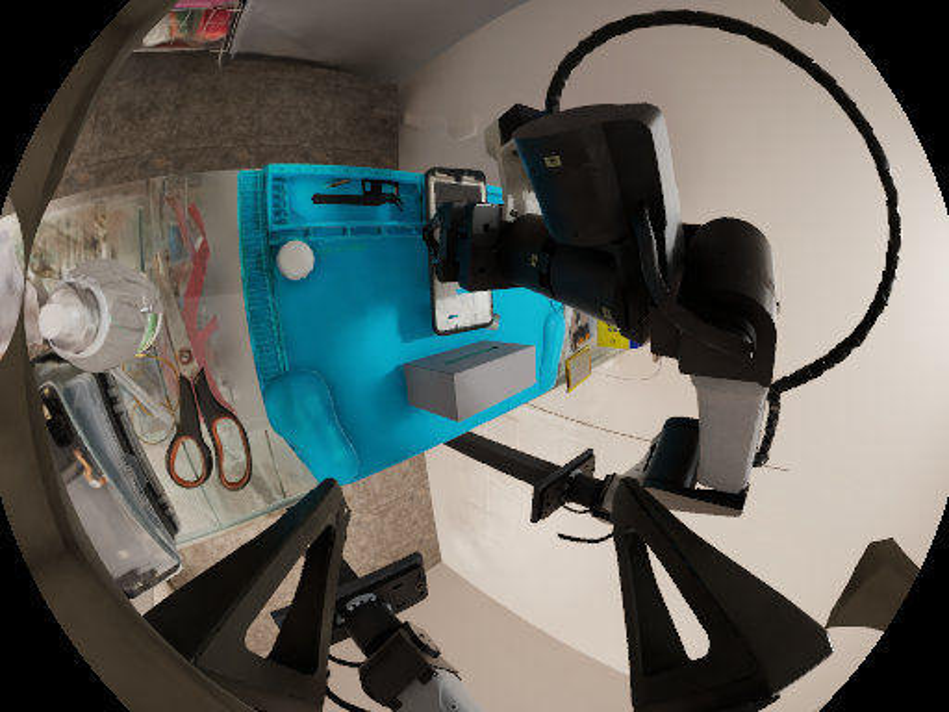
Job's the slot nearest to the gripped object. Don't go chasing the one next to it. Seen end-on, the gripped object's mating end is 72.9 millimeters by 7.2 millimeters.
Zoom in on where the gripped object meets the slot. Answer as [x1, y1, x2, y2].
[330, 130, 680, 480]
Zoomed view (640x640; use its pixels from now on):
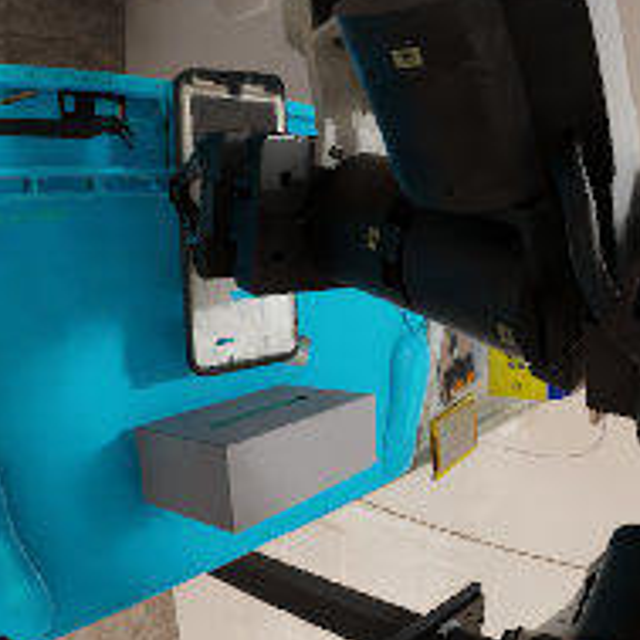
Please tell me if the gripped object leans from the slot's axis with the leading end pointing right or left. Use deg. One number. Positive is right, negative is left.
0
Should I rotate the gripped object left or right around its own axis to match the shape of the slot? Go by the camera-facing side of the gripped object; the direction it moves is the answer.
Right
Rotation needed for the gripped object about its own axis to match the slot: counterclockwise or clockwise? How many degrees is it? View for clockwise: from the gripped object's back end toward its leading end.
10° counterclockwise
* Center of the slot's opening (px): (262, 410)
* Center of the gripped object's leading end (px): (246, 368)
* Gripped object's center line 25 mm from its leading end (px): (243, 324)
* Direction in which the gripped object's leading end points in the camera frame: [0.07, 0.97, 0.25]
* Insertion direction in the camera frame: [0.07, 0.97, 0.24]
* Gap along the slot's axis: 25.3 mm
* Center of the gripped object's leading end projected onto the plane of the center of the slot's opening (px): (250, 412)
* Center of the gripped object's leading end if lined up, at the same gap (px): (259, 366)
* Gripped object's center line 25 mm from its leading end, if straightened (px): (243, 324)
